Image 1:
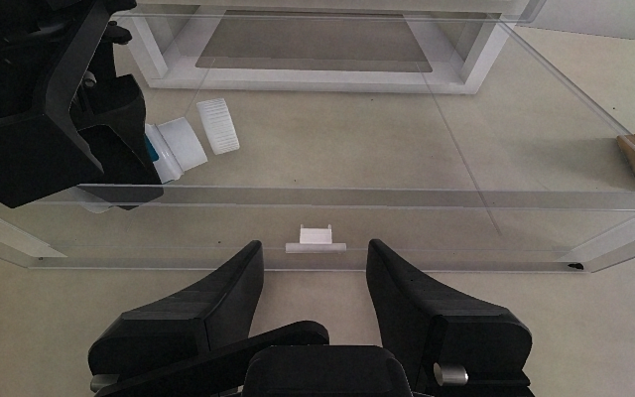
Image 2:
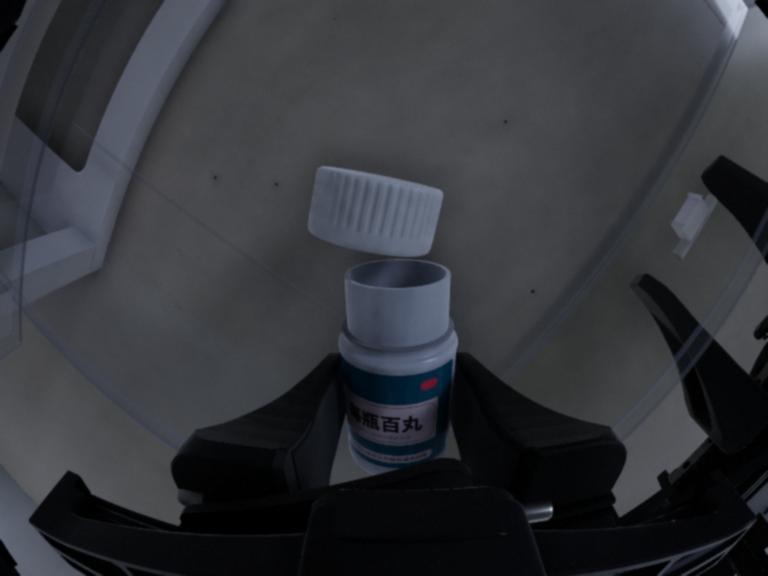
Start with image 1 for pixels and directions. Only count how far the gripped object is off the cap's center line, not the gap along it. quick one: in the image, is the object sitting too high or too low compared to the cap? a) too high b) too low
b
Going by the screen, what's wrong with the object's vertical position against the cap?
It's low
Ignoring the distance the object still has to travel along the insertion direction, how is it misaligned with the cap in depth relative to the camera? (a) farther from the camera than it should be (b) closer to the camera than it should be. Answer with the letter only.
b
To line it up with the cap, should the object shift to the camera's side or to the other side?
the other side
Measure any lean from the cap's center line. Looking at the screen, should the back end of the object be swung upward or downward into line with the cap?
upward
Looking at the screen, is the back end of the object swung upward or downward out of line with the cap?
downward
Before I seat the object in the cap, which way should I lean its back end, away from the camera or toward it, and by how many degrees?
Away from the camera, by 10.8 degrees.
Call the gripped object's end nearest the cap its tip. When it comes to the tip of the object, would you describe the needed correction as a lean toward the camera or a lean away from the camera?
Toward
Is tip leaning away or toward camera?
away
